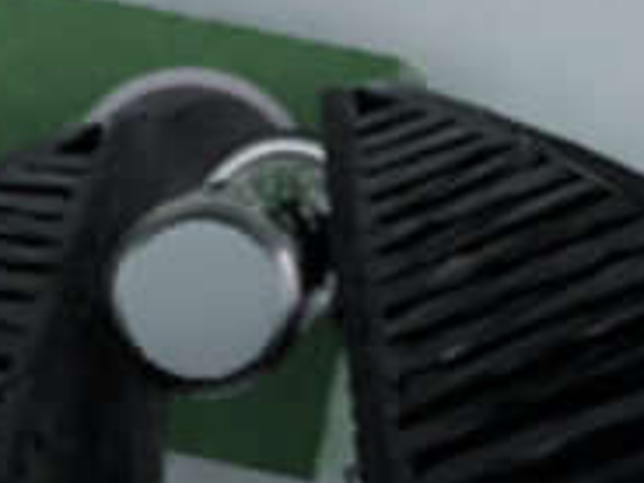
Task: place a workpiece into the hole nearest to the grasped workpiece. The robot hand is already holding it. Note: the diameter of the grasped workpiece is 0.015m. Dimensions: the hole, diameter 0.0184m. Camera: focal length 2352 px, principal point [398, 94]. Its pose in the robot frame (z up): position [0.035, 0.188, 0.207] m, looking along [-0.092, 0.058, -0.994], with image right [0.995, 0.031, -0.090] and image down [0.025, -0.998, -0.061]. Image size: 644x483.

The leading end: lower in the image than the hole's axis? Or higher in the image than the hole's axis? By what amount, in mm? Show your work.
Leading end at [288, 225], hole at [186, 202]
Gap along the axis ≈ 2.5 mm
Pushed straight in, it lands at [292, 225]
Its miss has a component of 23.7 px down in the image
Scale that way ≈ 12.83 px/mm
Offset = 23.7 / 12.83 = 1.8 mm
Answer: lower, 1.8 mm

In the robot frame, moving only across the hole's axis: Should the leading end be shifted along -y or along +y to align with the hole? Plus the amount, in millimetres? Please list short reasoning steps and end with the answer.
Move right ≈ -8.4 mm, along [1.00, 0.03, 0.00]
Move down in the image ≈ -1.8 mm, along [0.03, -1.00, 0.00]
y: -8.4 × 0.03 + -1.8 × -1.0 = 1.5 mm
Answer: +y, 1.5 mm

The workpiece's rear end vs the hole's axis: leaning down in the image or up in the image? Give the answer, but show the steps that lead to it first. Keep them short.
Leading end at [288, 225]
50 mm back along its center line: [217, 286]
If it were straight, that would be at [165, 220]
The difference has a component of 65.4 px down in the image
At about 18.02 px/mm, that's 65.4 / 18.02 = 3.6 mm
Its rear end leans asin(3.6 / 50) = 4° that way, so its leading end points up in the image
Answer: down

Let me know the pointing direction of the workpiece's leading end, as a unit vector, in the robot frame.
[-0.06, 0.07, -1.00]

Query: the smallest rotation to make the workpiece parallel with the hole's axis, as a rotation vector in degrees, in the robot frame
[-4, -3, 0]

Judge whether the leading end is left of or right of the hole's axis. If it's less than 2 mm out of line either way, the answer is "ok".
right

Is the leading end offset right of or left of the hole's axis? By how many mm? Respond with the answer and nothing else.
right, 8.4 mm

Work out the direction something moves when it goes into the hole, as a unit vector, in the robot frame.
[0.00, 0.00, -1.00]

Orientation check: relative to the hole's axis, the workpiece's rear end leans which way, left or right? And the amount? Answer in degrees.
right, 3 deg

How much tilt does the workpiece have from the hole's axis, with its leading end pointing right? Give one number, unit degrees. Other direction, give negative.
-3

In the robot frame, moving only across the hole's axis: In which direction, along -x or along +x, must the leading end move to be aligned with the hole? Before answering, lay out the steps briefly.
Move right ≈ -8.4 mm, along [1.00, 0.03, 0.00]
Move down in the image ≈ -1.8 mm, along [0.03, -1.00, 0.00]
x: -8.4 × 1.0 + -1.8 × 0.03 = -8.5 mm
Answer: -x
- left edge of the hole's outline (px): [70, 202]
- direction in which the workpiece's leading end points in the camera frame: [0.03, -0.01, 1.00]
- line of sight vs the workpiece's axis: 6 deg
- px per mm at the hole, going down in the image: 12.8
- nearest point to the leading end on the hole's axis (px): [180, 201]
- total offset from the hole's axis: 8.6 mm
